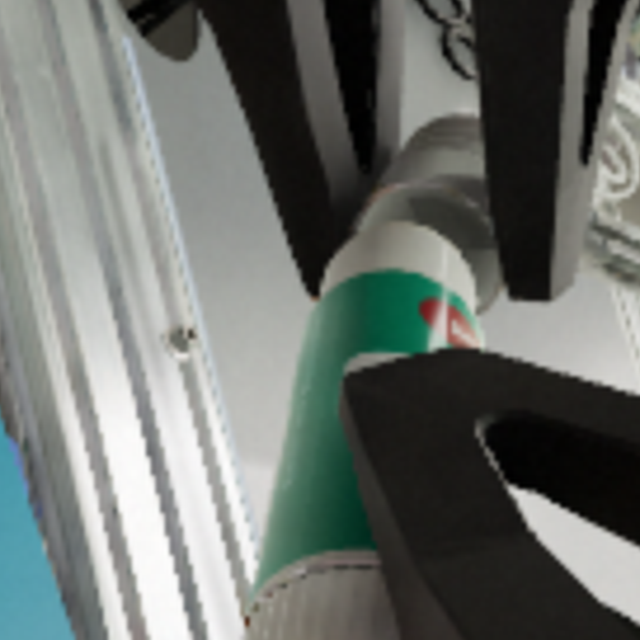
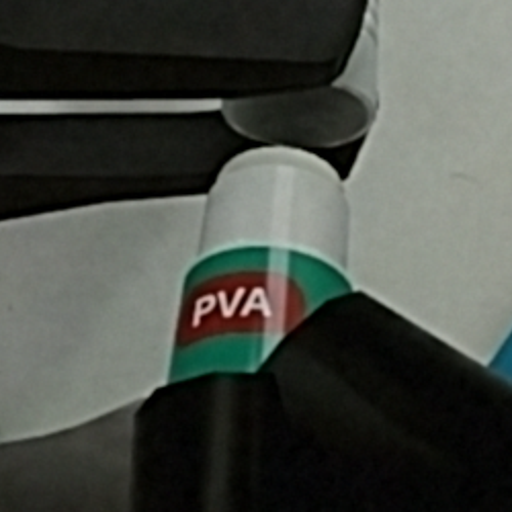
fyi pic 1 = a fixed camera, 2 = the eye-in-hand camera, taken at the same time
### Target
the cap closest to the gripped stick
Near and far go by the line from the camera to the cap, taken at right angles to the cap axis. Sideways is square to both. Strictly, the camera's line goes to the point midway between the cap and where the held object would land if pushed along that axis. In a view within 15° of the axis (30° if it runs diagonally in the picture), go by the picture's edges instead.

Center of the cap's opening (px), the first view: (428, 255)
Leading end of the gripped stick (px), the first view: (400, 281)
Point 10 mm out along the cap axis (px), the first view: (403, 296)
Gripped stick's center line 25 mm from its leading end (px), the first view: (388, 396)
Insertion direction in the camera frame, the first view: [0.26, -0.61, 0.75]
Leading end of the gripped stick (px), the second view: (281, 185)
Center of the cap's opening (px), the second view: (299, 114)
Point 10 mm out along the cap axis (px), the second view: (295, 186)
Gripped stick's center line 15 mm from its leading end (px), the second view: (269, 287)
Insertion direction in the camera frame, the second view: [0.01, -0.88, 0.47]
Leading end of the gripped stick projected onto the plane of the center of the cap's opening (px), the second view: (285, 114)
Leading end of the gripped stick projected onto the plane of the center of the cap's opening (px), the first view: (425, 242)
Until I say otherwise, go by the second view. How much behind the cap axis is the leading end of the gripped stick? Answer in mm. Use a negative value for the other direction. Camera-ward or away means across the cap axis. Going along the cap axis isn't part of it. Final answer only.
0.4
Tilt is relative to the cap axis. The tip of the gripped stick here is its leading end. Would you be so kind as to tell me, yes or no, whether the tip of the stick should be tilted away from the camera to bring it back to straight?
No
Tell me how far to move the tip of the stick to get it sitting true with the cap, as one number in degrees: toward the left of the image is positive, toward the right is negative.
2°
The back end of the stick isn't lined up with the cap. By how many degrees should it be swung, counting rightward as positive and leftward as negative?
+2°
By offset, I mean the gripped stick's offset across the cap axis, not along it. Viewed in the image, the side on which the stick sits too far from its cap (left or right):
Left
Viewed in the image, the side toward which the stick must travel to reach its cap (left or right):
Right
